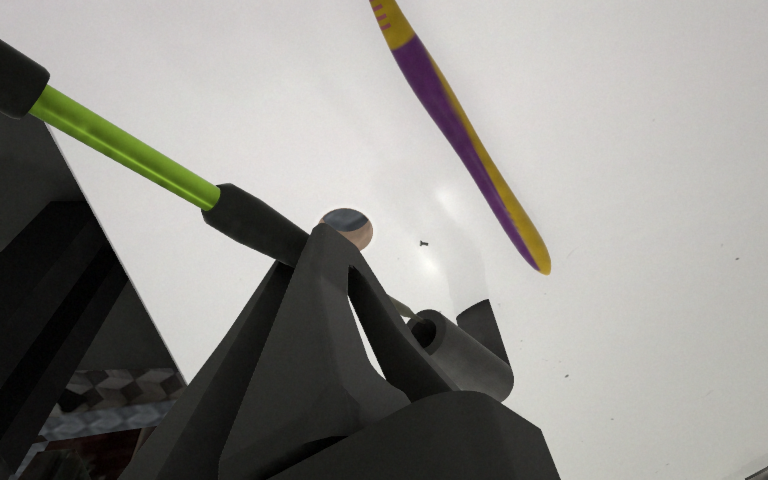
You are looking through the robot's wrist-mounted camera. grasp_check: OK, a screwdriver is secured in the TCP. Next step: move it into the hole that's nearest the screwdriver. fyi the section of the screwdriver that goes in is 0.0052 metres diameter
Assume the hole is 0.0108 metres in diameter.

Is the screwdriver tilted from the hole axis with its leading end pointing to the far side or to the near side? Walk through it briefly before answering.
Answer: Leading end at (425, 323)
50 mm back along its center line: (325, 265)
If it were straight, that would be at (324, 250)
The difference has a component of 8.9 px to the near side
At about 2.09 px/mm, that's 8.9 / 2.09 = 4.3 mm
Its back end leans asin(4.3 / 50) = 5° that way, so its leading end points to the far side
So: Far side

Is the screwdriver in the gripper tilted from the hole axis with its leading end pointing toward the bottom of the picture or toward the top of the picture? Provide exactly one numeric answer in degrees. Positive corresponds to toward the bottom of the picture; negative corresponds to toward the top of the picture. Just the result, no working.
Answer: -3
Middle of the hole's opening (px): (422, 333)
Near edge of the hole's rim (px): (433, 341)
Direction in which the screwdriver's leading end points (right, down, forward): [0.59, 0.42, 0.69]
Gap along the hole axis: 1.8 mm
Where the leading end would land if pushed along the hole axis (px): (428, 325)
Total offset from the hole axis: 3.4 mm
